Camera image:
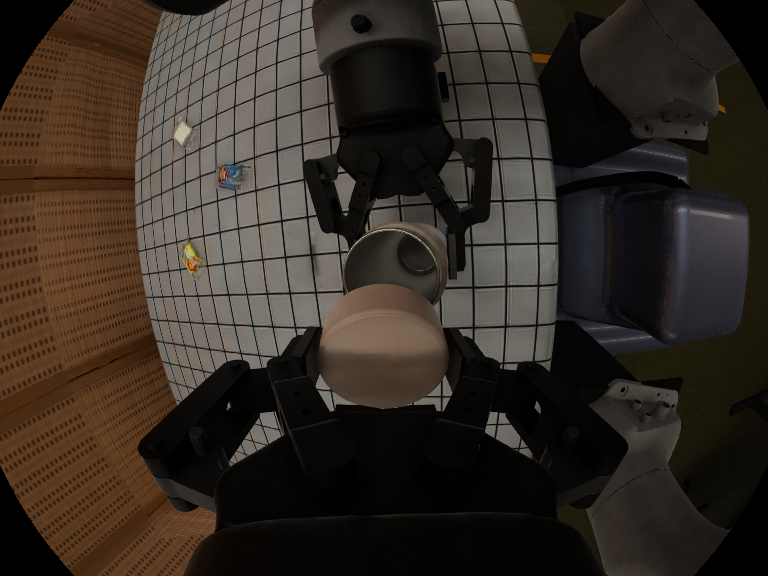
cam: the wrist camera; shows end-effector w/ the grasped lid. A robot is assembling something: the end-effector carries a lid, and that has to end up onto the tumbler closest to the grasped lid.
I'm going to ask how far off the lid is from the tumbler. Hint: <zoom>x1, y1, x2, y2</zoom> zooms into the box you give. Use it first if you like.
<zoom>210, 120, 540, 450</zoom>
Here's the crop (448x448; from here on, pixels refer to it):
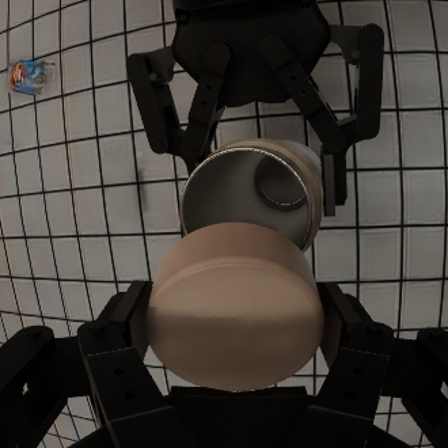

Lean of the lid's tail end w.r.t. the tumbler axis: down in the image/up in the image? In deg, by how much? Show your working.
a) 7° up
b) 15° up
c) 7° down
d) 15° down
Leading end at [234, 292]
20 mm back along its center line: [235, 326]
If it were straight, that would be at [221, 313]
The difference has a component of 13.3 px down in the image
At about 2.51 px/mm, that's 13.3 / 2.51 = 5.3 mm
Its tail end leans asin(5.3 / 20) = 15° that way, so its leading end points up in the image
Answer: d

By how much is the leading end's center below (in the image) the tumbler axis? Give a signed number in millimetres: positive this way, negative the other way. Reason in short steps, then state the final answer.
Leading end at [234, 292], tumbler at [243, 215]
Gap along the axis ≈ 12.0 mm
Pushed straight on, it lands at [240, 282]
Its miss has a component of 67.6 px down in the image
Scale that way ≈ 2.31 px/mm
Offset = 67.6 / 2.31 = 29.3 mm
Answer: 29.3

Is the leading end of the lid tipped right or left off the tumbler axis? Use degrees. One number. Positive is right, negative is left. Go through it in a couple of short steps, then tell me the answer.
Leading end at [234, 292]
20 mm back along its center line: [235, 326]
If it were straight, that would be at [221, 313]
The difference has a component of 12.7 px right
At about 2.74 px/mm, that's 12.7 / 2.74 = 4.6 mm
Its tail end leans asin(4.6 / 20) = 13° that way, so its leading end points left
Answer: -13
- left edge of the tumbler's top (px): [178, 212]
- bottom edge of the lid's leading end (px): [234, 348]
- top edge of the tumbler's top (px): [243, 145]
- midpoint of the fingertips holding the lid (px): [234, 305]
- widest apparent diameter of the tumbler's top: 137 px
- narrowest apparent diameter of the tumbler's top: 131 px
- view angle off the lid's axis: 37°
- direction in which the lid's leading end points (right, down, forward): [-0.01, -0.47, 0.89]
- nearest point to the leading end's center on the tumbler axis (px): [236, 220]
